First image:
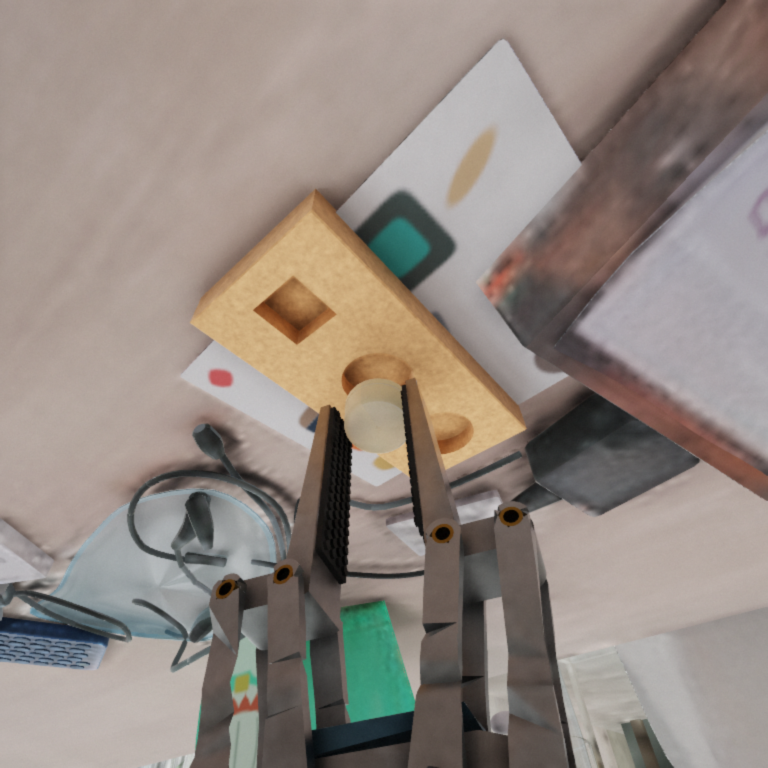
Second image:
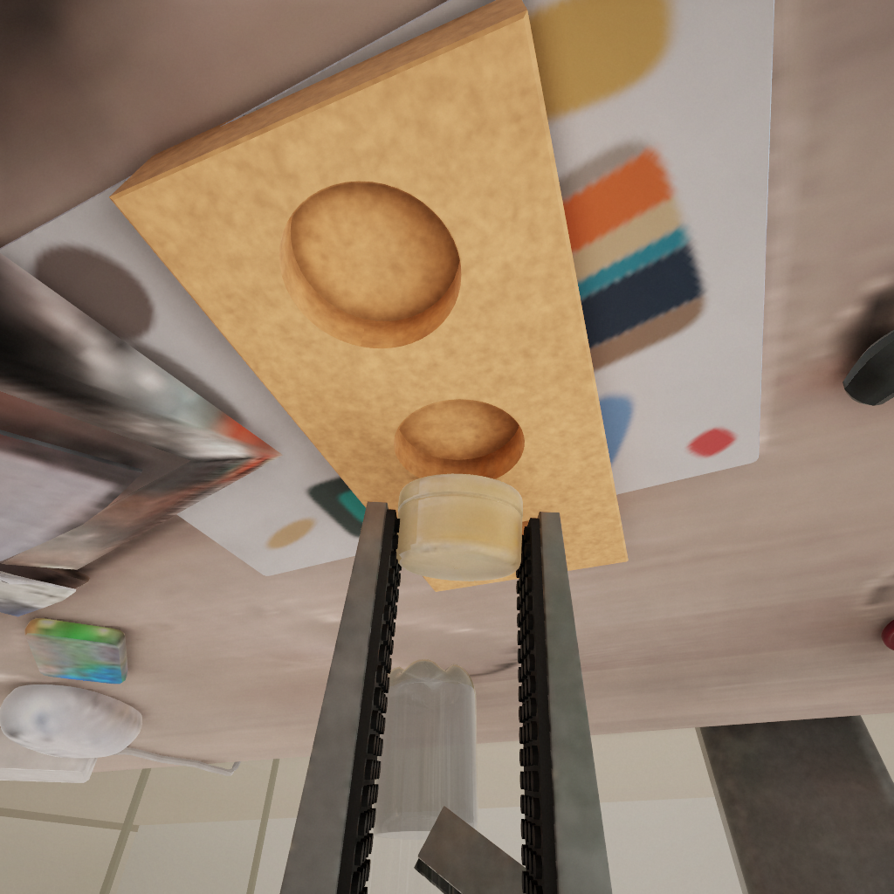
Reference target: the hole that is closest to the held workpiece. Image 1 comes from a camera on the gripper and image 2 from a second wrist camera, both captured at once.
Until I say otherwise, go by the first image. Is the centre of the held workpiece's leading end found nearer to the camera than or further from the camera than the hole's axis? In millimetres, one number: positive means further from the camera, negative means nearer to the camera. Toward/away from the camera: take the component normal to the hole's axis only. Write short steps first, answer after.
The first image: leading end at [378, 406], hole at [377, 381]
The second image: leading end at [460, 498], hole at [459, 447]
Let g be the gap along the axis, d the offset away from the first image's camera, and s the offset to the right in the first image
s ≈ -0.2 mm
In the first image it looks 11.6 mm out along the axis: 0.68 g + 0.73 d = 11.6
In the second image it looks 12.7 mm out along the axis: 0.75 g - 0.62 d - 0.24 s = 12.7
Solving: g = 17.0 mm, d = 0.1 mm
So: 0.1
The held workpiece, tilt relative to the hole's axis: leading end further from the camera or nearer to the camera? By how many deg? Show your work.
If it were straight, the held workpiece would be seen about 46° from end-on
It's seen about 32° from end-on
Its tail end leans 46 - 32 = 14° nearer to the camera, so its leading end points further from the camera
So: 14 degrees further
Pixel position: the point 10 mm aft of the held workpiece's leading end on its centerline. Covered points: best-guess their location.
[378, 418]
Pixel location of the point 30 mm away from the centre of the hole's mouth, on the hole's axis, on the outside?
[379, 428]
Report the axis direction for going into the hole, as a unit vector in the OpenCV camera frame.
[-0.04, -0.68, 0.73]
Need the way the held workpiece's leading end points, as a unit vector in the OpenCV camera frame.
[0.00, -0.49, 0.87]
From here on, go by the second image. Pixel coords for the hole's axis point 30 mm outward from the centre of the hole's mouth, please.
[460, 545]
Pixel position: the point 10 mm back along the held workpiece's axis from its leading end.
[458, 537]
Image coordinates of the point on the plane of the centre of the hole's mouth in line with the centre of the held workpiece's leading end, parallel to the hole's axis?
[459, 447]
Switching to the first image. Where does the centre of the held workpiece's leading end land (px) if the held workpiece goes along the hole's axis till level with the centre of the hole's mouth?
[377, 381]
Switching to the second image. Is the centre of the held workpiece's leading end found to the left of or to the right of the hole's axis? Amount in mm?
0.2 mm right
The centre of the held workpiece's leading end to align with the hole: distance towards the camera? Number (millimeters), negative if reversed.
0.0
